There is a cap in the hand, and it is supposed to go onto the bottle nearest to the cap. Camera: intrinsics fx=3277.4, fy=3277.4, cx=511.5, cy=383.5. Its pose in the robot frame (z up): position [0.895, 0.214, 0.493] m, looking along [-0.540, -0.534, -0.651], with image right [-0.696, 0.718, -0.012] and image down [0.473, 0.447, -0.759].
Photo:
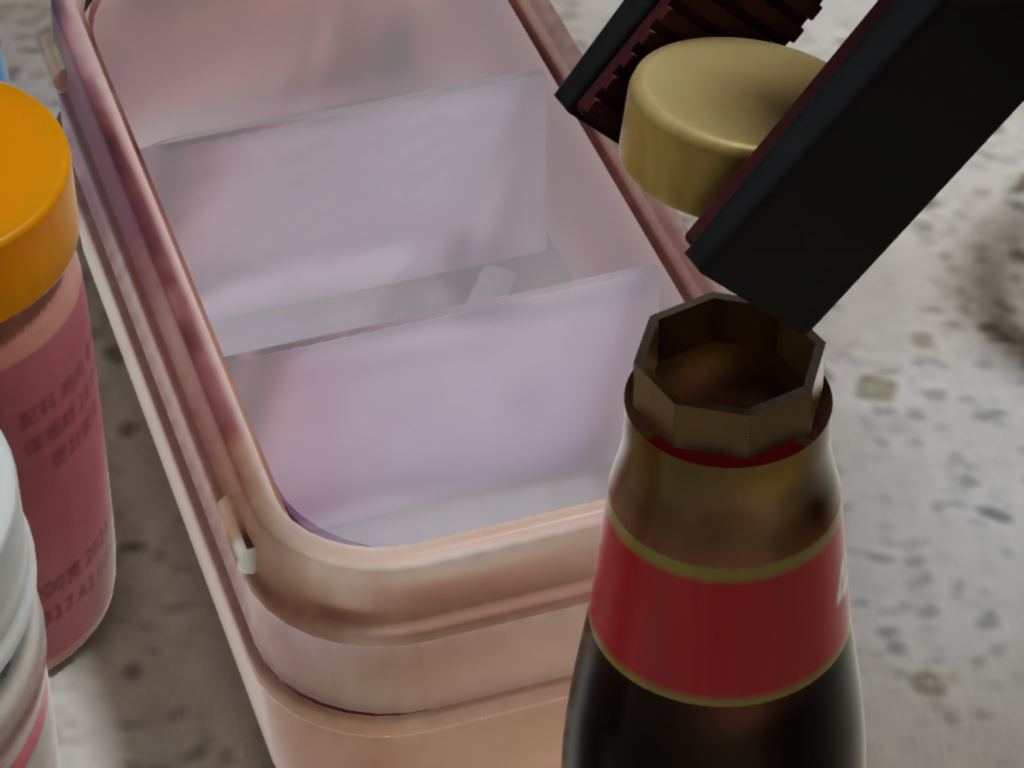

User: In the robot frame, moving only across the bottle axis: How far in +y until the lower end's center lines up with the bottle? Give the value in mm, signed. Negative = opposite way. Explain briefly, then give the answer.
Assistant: Move right ≈ 0.0 mm, along [-0.64, 0.77, 0.00]
Move away from the camera ≈ 0.3 mm, along [-0.77, -0.64, 0.00]
y: 0.0 × 0.77 + 0.3 × -0.64 = -0.2 mm
So: -0.2

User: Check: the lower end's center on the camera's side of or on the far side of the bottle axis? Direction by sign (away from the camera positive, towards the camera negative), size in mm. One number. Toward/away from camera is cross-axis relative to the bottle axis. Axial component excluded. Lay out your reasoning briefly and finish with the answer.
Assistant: Lower end at [738, 166], bottle at [730, 352]
Gap along the axis ≈ 33.7 mm
Pushed straight on, it lands at [730, 353]
Its miss has a component of 1.2 px towards the camera
Scale that way ≈ 4.44 px/mm
Offset = 1.2 / 4.44 = 0.3 mm
So: -0.3

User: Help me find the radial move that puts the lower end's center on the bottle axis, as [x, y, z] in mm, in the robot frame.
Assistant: [-0.2, -0.2, 0.0]

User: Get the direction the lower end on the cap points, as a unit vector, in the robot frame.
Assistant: [0.17, -0.01, -0.99]

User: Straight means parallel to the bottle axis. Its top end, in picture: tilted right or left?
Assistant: right

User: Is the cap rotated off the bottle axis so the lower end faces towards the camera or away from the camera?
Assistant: Towards

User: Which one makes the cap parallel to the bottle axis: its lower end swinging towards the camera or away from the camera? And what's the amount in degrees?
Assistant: Away, 7 degrees
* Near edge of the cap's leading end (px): [737, 228]
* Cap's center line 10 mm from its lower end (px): [749, 103]
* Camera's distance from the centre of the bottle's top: 47.6 cm
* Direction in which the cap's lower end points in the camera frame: [-0.11, 0.83, 0.55]
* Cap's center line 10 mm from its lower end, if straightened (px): [740, 107]
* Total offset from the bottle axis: 0.3 mm
